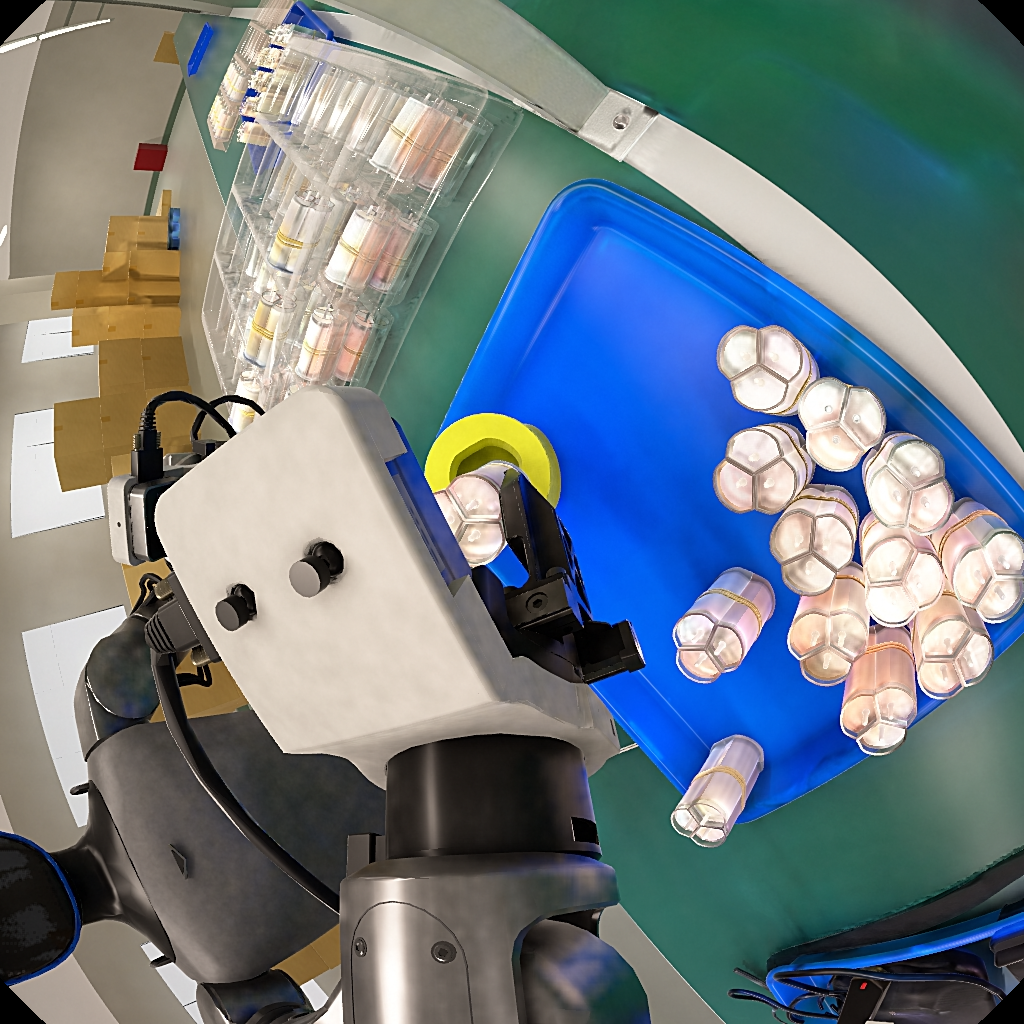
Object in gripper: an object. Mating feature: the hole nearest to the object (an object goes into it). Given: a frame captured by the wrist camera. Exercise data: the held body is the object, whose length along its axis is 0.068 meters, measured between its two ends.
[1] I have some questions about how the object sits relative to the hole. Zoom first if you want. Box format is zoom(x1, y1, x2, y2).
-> zoom(380, 410, 620, 650)
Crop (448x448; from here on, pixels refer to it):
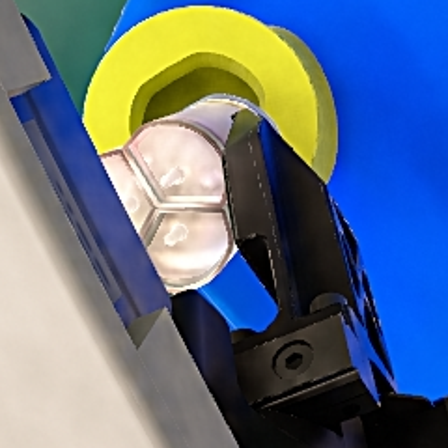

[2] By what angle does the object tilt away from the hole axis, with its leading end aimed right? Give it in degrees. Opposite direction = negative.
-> 10

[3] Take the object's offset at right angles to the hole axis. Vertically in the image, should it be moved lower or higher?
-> Higher

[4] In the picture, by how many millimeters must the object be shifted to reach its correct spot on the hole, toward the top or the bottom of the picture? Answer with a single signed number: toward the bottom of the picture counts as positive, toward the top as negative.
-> -12 mm

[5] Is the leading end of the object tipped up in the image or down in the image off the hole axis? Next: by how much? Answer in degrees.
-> Up, 7°

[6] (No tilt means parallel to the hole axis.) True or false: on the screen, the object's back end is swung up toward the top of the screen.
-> False

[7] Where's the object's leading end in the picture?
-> [217, 166]

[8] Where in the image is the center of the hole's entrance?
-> [200, 122]

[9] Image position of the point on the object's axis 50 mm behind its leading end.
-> [173, 196]

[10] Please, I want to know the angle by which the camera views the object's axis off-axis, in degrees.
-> 13°

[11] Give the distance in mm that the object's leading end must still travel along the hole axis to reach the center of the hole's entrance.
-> Unclear when looking along the axis: probably 0 to 22 mm. A look from the side would settle it.

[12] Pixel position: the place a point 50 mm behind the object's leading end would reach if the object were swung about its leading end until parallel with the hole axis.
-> [215, 167]

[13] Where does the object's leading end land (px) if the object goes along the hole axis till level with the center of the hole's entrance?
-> [217, 166]

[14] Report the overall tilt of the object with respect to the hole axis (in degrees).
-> 12°
